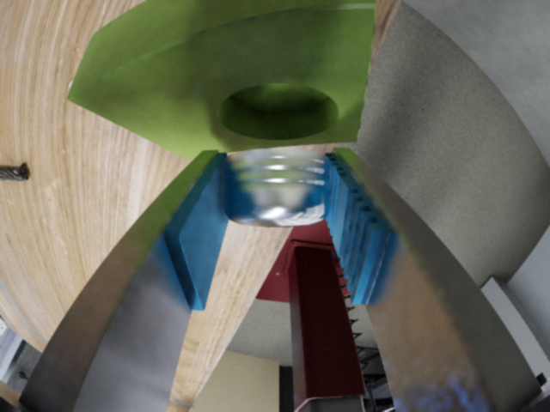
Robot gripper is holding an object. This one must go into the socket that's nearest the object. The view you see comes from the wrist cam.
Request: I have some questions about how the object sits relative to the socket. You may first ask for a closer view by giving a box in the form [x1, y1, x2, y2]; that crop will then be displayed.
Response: [170, 20, 410, 260]
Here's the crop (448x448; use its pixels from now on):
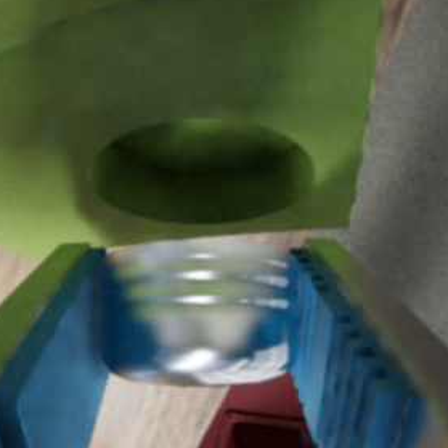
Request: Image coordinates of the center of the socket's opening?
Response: [202, 182]
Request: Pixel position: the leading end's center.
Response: [199, 262]
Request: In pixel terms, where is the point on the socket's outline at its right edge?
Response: [312, 184]
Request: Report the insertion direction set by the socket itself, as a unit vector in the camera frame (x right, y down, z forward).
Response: [-0.01, -0.99, 0.12]
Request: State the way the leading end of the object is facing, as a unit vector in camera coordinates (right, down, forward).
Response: [0.00, -1.00, 0.01]
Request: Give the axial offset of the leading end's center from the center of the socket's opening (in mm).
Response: 12.7 mm
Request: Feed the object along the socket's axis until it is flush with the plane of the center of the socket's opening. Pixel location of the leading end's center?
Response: [198, 196]
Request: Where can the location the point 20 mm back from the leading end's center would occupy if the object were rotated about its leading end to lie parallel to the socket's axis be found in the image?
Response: [200, 378]
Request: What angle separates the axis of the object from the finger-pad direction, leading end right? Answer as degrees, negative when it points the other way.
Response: 1
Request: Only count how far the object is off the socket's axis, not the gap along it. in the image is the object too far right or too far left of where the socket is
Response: too far left
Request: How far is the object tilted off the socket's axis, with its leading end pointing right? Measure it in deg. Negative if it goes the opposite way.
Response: 1
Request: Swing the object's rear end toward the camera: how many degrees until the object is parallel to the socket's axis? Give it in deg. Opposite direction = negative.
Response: 6
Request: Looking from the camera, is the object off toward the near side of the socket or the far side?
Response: Far side
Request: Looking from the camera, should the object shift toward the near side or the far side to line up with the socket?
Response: Near side
